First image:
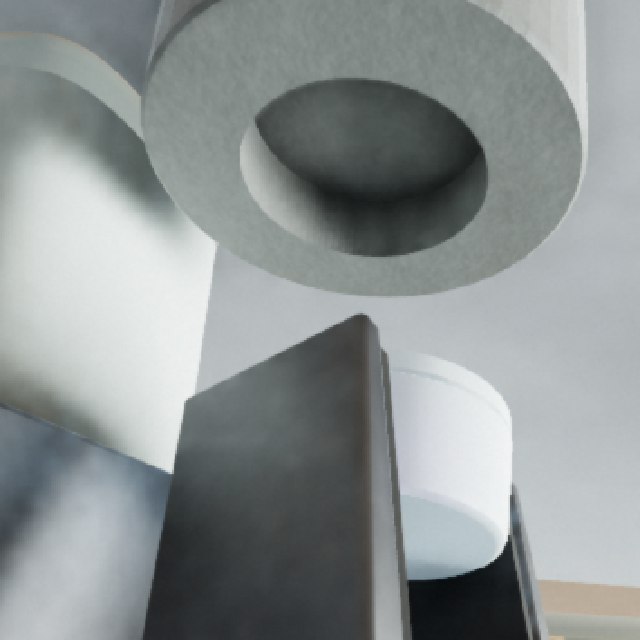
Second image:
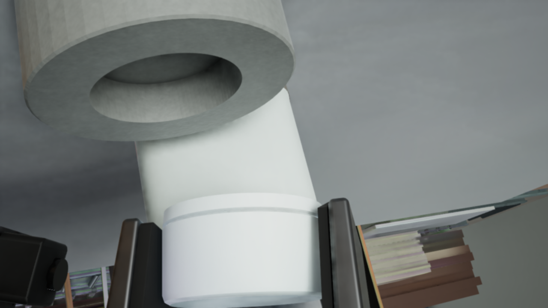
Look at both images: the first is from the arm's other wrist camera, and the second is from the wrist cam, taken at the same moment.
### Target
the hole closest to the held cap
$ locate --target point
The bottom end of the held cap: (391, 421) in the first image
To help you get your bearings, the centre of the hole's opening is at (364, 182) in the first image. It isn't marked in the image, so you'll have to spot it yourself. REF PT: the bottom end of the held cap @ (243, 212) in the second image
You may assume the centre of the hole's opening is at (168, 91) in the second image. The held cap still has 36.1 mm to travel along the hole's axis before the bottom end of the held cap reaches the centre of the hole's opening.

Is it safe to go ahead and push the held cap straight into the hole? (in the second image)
No. Tilt the held cap's tail end 10.0° right, pivoting on its leading end. Move the held cap 12.3 mm left and 3.4 mm farther from the camera. Then slide it straight in.
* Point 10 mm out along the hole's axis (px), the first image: (359, 236)
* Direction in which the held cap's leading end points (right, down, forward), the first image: [0.10, -0.89, 0.45]
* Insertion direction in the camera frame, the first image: [0.06, -0.95, 0.29]
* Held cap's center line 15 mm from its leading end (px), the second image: (246, 277)
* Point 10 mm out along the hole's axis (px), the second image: (174, 127)
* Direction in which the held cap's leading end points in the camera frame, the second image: [-0.05, -0.95, 0.32]
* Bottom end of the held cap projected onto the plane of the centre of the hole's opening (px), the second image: (214, 77)
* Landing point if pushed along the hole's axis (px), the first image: (405, 229)

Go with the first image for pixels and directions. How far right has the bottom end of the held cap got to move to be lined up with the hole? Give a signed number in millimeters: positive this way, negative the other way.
-7.3

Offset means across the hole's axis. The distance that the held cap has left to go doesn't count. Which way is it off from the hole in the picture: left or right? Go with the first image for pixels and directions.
Right
